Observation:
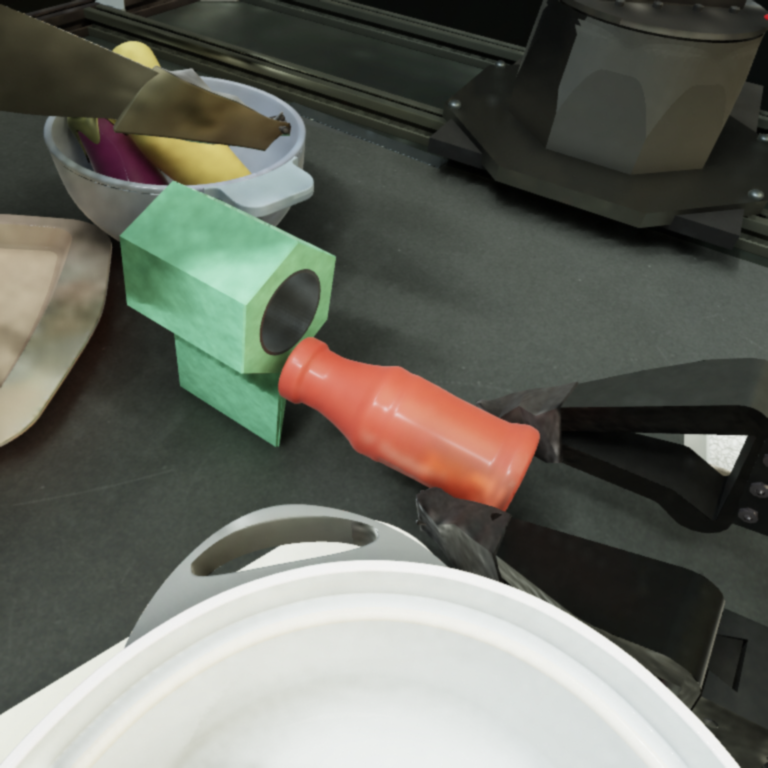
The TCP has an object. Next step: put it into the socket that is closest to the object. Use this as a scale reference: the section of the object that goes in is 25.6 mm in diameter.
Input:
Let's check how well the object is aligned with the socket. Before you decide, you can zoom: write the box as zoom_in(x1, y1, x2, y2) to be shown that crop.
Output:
zoom_in(190, 250, 580, 640)
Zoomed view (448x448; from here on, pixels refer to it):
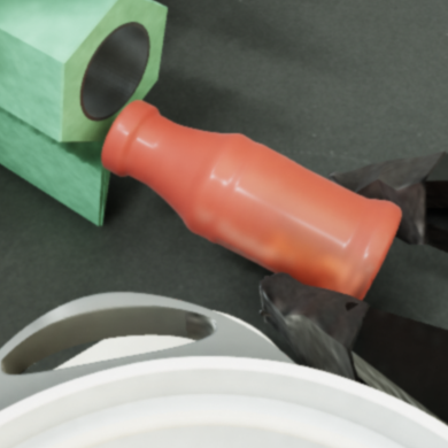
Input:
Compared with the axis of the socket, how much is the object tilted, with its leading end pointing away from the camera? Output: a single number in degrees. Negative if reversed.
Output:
-8
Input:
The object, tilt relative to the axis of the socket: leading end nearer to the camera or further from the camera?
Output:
Nearer
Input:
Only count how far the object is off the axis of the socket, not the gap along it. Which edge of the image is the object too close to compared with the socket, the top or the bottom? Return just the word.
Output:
bottom
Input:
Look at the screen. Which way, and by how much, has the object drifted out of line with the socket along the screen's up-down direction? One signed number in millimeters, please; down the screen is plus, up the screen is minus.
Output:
+13.9 mm
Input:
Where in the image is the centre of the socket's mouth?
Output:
(116, 72)
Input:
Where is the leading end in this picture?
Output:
(120, 132)
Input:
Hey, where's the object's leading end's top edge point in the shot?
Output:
(138, 98)
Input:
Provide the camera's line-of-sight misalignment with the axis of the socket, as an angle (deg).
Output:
60 degrees
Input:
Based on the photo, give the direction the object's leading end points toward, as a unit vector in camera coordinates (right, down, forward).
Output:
[-0.88, -0.45, 0.19]
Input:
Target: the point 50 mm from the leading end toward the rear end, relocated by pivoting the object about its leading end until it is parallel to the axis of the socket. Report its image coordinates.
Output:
(276, 222)
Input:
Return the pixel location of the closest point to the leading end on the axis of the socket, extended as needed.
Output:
(142, 86)
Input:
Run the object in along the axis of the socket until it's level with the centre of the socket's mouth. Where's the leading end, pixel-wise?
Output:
(96, 118)
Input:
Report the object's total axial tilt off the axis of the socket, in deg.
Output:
8 degrees
